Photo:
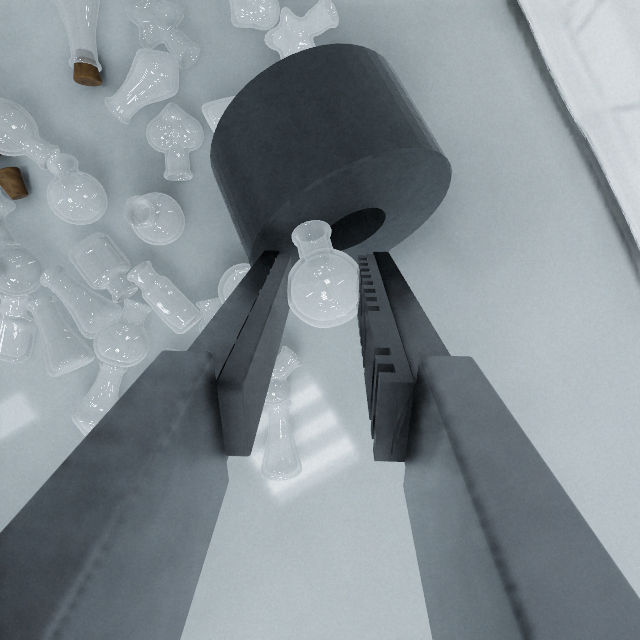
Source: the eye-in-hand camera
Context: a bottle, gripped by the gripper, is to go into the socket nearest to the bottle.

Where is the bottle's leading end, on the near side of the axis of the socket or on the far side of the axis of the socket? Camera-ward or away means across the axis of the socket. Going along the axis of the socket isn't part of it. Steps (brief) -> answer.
Leading end at (310, 231), socket at (352, 231)
Gap along the axis ≈ 0.9 mm
Pushed straight in, it lands at (309, 228)
Its miss has a component of 22.2 px to the near side
Scale that way ≈ 1.69 px/mm
Offset = 22.2 / 1.69 = 13.1 mm
So: Near side
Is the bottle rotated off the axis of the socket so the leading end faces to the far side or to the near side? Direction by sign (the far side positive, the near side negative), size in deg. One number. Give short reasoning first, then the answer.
Leading end at (310, 231)
20 mm back along its center line: (329, 304)
If it were straight, that would be at (343, 303)
The difference has a component of 3.2 px to the near side
At about 1.23 px/mm, that's 3.2 / 1.23 = 2.6 mm
Its tail end leans asin(2.6 / 20) = 7° that way, so its leading end points to the far side
So: 7
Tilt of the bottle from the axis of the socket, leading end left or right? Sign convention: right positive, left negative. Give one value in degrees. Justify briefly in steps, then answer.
Leading end at (310, 231)
20 mm back along its center line: (329, 304)
If it were straight, that would be at (343, 303)
The difference has a component of 12.4 px left
At about 4.36 px/mm, that's 12.4 / 4.36 = 2.8 mm
Its tail end leans asin(2.8 / 20) = 8° that way, so its leading end points right
So: 8
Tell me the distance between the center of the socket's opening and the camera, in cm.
11.1 cm
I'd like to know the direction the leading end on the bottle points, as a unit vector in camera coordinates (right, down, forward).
[-0.23, -0.91, 0.35]
